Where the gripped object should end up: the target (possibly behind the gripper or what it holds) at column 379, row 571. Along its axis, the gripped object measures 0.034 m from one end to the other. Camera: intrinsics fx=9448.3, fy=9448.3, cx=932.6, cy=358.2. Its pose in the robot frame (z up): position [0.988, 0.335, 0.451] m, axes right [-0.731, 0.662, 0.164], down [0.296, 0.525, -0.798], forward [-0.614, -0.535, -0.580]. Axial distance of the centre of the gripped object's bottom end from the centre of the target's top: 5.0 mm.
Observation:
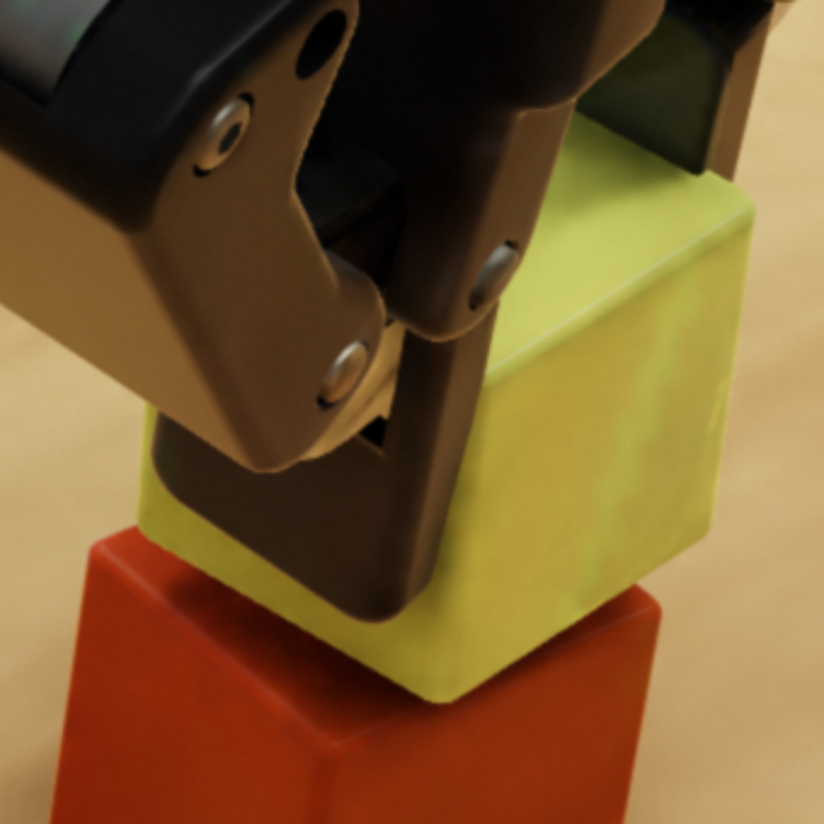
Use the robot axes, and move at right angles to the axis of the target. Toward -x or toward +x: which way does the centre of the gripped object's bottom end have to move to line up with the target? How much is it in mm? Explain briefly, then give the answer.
Move to the right ≈ -2.7 mm, along [-0.70, 0.71, 0.00]
Move further from the camera ≈ 0.7 mm, along [-0.71, -0.70, 0.00]
x: -2.7 × -0.7 + 0.7 × -0.71 = 1.4 mm
Answer: +x, 1.4 mm

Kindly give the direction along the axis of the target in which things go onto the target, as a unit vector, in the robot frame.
[0.00, 0.00, -1.00]

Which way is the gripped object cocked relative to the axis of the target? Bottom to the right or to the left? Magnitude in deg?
right, 3°

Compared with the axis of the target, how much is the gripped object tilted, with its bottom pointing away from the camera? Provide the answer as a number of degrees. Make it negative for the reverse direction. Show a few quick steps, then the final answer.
Bottom at (424, 529)
10 mm back along its center line: (434, 434)
If it were straight, that would be at (443, 419)
The difference has a component of 14.6 px nearer to the camera
At about 8.28 px/mm, that's 14.6 / 8.28 = 1.8 mm
Its top leans asin(1.8 / 10) = 10° that way, so its bottom points further from the camera
Answer: 10

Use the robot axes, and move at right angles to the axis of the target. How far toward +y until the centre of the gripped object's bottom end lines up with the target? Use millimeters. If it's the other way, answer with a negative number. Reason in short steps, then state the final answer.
Move to the right ≈ -2.7 mm, along [-0.70, 0.71, 0.00]
Move further from the camera ≈ 0.7 mm, along [-0.71, -0.70, 0.00]
y: -2.7 × 0.71 + 0.7 × -0.7 = -2.4 mm
Answer: -2.4

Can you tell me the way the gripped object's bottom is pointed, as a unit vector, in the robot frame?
[-0.16, -0.09, -0.98]

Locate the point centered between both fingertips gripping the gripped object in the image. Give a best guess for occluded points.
(426, 408)

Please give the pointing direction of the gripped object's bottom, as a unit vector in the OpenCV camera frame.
[-0.11, 0.69, 0.72]

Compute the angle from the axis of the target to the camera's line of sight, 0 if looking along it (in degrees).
53°

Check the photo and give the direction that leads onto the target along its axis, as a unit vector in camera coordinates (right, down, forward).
[-0.16, 0.80, 0.58]

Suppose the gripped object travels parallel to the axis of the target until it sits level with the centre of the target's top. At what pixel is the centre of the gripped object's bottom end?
(415, 583)
